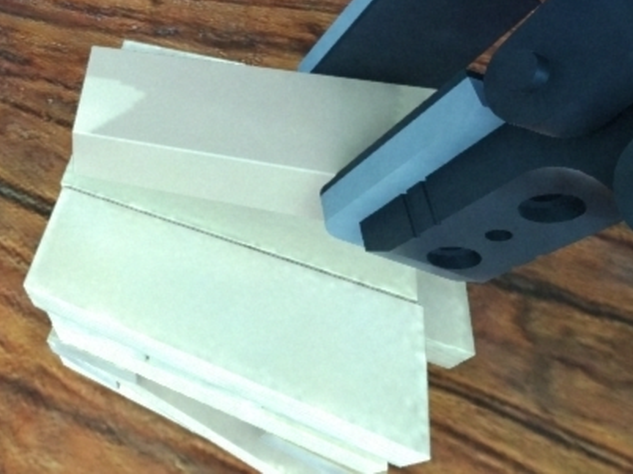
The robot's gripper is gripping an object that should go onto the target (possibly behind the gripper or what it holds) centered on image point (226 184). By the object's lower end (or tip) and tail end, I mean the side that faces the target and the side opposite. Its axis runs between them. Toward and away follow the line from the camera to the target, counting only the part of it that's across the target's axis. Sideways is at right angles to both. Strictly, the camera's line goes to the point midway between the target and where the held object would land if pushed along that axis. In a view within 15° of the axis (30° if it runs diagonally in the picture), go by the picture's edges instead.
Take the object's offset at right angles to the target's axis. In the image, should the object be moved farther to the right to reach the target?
No

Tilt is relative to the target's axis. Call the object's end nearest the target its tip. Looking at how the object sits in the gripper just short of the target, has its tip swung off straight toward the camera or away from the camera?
Its tip has swung 7° toward the camera.

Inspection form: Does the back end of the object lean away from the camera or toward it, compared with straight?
The back end leans 7° away from the camera.

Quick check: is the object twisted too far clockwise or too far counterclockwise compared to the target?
counterclockwise

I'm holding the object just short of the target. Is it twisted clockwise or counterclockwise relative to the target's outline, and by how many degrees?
Counterclockwise, 10 degrees.

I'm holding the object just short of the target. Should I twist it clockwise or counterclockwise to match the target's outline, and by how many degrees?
Clockwise, 10 degrees.

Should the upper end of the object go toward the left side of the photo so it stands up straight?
Yes
